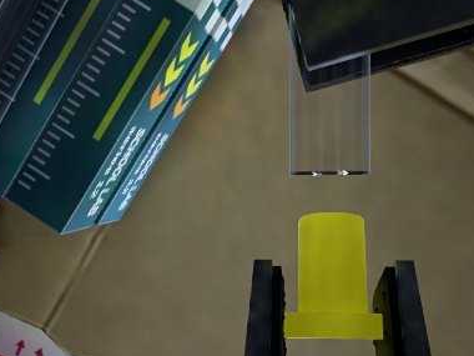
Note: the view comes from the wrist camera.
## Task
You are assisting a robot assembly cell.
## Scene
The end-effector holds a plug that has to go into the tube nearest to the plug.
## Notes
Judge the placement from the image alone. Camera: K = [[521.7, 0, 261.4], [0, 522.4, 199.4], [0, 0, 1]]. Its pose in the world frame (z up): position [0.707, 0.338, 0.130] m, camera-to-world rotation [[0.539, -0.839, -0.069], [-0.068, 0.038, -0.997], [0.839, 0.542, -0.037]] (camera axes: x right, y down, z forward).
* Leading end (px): (330, 219)
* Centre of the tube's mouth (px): (329, 174)
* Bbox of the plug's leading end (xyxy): [298, 211, 363, 225]
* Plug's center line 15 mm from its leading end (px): (332, 280)
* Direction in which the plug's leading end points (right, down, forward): [0.01, -0.97, 0.26]
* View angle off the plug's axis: 77 deg

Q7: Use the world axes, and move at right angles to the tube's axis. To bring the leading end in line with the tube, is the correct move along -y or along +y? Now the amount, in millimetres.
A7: Unclear from this view: somewhere between 8.0 mm -y and 12.0 mm +y. A closer look or another angle would help.

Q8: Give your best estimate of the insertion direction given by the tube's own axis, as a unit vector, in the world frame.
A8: [0.84, 0.00, -0.55]

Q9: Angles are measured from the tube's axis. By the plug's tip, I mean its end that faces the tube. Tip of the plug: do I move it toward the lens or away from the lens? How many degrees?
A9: Toward the lens, 17°

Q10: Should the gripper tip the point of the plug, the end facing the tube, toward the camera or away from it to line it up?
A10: Toward the camera
